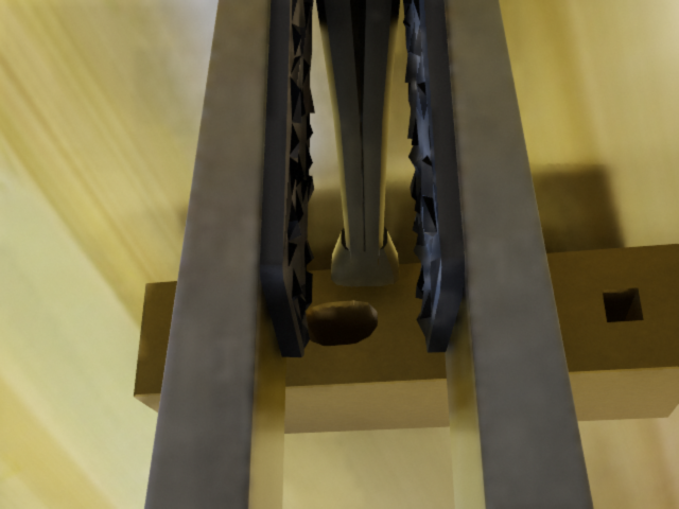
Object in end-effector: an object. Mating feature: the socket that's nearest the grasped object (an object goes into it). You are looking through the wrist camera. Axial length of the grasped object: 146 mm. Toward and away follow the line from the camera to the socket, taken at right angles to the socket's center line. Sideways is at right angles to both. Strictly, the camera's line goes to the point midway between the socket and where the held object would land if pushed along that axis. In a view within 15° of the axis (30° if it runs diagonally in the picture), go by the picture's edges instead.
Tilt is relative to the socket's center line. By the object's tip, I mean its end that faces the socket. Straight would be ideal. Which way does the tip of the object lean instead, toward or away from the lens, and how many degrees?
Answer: Toward the lens, 9°

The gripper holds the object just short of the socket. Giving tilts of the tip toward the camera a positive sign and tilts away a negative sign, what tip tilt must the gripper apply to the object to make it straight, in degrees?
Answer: -9°

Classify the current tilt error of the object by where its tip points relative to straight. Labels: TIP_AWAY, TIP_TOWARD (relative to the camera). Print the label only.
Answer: TIP_TOWARD

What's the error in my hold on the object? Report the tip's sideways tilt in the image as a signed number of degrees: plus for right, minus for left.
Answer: -12°

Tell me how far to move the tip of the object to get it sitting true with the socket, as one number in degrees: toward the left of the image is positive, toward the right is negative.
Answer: -12°

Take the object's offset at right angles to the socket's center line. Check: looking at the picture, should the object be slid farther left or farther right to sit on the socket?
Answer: Farther left

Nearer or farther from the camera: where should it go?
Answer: nearer
